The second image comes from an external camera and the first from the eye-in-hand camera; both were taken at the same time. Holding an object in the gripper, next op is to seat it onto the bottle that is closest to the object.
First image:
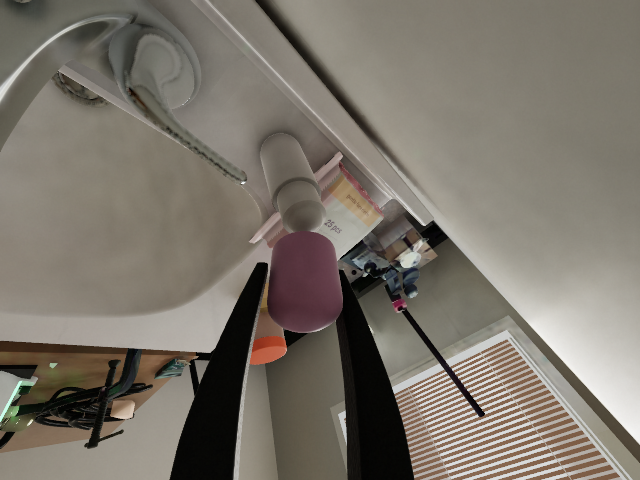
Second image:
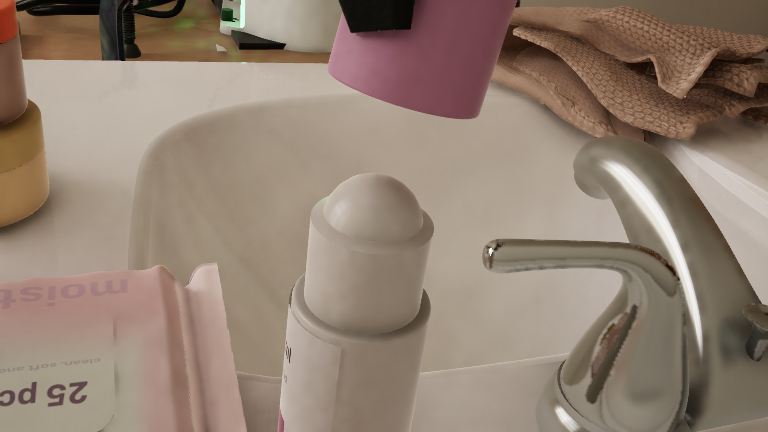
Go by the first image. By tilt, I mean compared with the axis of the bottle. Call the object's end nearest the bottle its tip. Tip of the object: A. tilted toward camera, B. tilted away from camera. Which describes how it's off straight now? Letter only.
B

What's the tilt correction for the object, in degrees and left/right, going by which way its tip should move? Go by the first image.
11° left

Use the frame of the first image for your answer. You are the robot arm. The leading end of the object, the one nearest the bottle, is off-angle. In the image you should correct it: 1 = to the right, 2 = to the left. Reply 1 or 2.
2

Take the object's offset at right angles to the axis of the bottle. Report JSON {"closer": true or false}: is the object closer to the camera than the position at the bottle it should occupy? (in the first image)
{"closer": true}

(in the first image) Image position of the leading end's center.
(304, 255)

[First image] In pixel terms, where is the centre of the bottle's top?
(308, 230)

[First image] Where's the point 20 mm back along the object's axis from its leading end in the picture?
(304, 282)

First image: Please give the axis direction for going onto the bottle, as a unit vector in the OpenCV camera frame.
[-0.27, -0.69, 0.67]

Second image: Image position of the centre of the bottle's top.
(378, 179)

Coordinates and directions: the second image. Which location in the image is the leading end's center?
(403, 91)

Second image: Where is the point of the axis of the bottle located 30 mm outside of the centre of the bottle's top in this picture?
(395, 56)

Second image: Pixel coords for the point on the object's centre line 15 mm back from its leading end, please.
(422, 27)

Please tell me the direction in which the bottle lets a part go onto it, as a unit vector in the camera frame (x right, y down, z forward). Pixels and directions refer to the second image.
[-0.12, 0.86, 0.49]

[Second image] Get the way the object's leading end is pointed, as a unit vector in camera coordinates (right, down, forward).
[-0.28, 0.90, 0.34]

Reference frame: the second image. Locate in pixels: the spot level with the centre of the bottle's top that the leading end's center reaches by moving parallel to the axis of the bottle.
(392, 167)

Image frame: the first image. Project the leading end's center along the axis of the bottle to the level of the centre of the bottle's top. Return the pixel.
(296, 232)
